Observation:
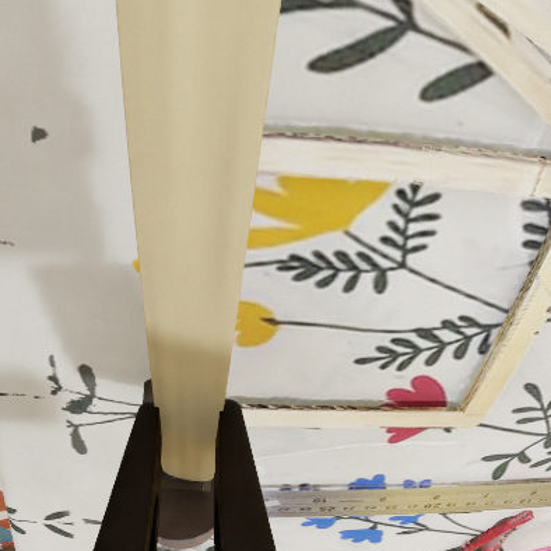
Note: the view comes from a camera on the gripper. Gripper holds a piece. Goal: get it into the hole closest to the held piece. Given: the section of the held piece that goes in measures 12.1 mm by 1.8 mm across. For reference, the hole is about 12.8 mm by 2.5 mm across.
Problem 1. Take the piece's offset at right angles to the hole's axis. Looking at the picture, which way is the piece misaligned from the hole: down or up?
Up

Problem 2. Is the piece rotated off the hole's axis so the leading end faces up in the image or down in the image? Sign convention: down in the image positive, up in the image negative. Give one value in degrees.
7

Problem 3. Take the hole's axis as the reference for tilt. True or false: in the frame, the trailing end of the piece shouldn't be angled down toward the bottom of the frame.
False

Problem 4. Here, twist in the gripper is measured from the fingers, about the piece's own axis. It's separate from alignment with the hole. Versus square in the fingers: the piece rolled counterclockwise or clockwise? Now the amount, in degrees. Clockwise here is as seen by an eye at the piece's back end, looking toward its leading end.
Clockwise, 8°

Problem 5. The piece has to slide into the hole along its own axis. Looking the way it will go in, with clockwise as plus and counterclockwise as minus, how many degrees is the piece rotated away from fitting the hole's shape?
+8°

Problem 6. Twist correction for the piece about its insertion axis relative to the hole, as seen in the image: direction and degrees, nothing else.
counterclockwise 8°

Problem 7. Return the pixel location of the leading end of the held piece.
(188, 476)

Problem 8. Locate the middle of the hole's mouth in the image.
(177, 484)

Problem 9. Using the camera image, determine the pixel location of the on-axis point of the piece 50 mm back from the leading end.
(188, 397)

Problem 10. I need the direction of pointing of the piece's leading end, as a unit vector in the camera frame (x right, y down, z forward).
[-0.05, 0.43, 0.90]

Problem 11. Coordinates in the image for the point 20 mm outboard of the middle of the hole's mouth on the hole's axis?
(176, 470)

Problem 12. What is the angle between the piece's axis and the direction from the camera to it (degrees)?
15°

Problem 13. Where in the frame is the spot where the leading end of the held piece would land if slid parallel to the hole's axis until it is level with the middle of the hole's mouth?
(188, 477)

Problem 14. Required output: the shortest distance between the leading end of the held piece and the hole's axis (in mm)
3.0 mm
